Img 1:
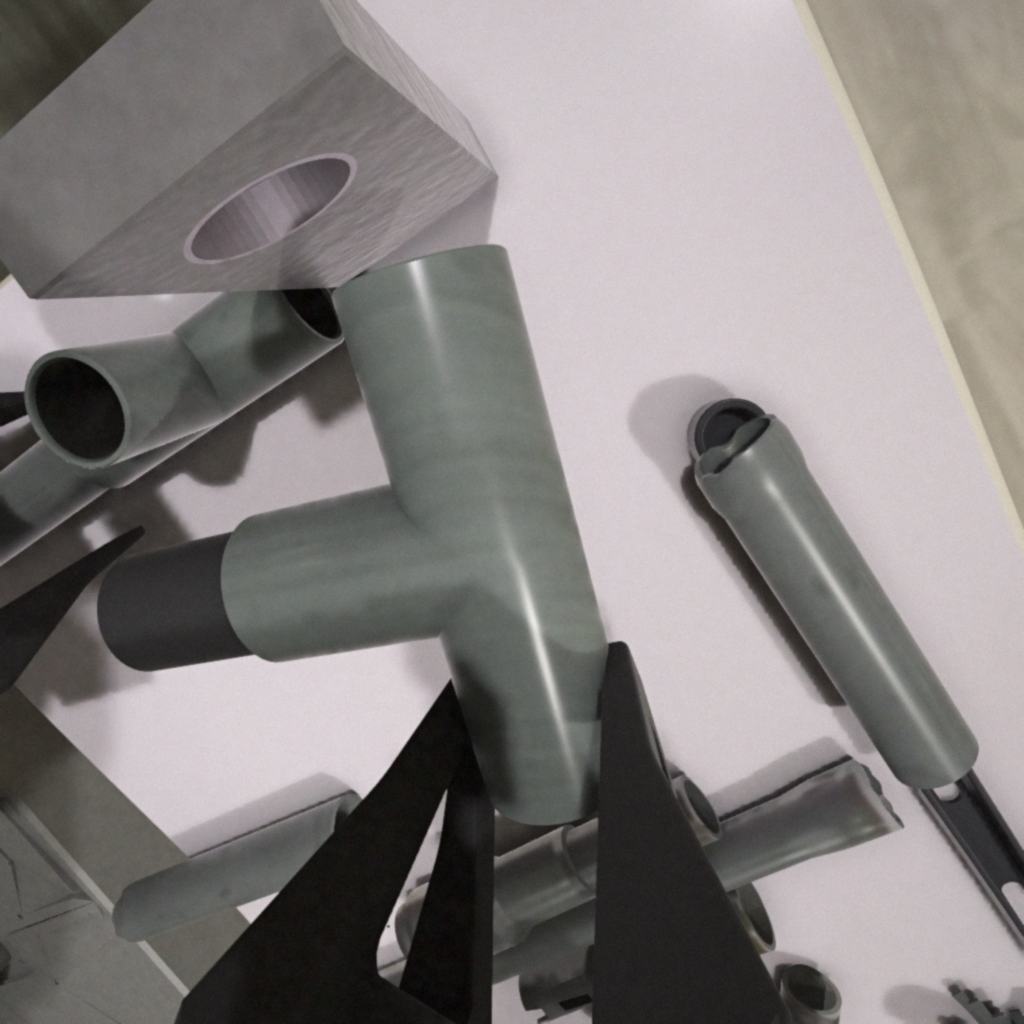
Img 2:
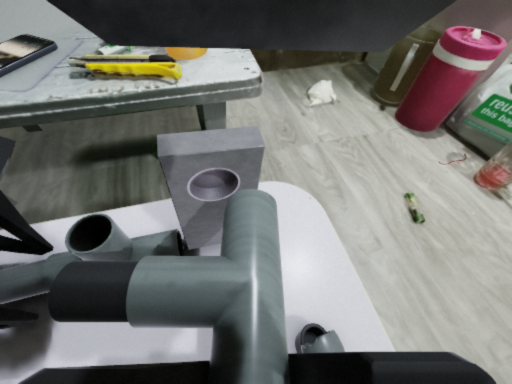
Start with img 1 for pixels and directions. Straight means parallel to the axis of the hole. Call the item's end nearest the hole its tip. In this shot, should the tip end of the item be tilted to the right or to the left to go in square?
It should be tilted to the left.

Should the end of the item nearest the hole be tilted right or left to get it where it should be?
left

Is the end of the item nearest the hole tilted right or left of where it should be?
right

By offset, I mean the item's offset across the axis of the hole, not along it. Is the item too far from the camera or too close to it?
Too close to the camera, by 10.7 mm.

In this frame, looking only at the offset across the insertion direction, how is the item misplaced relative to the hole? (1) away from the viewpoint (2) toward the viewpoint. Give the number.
2

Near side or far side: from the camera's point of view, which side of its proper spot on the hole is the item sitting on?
Near side

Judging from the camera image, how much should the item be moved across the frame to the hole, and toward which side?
16.8 mm toward the left
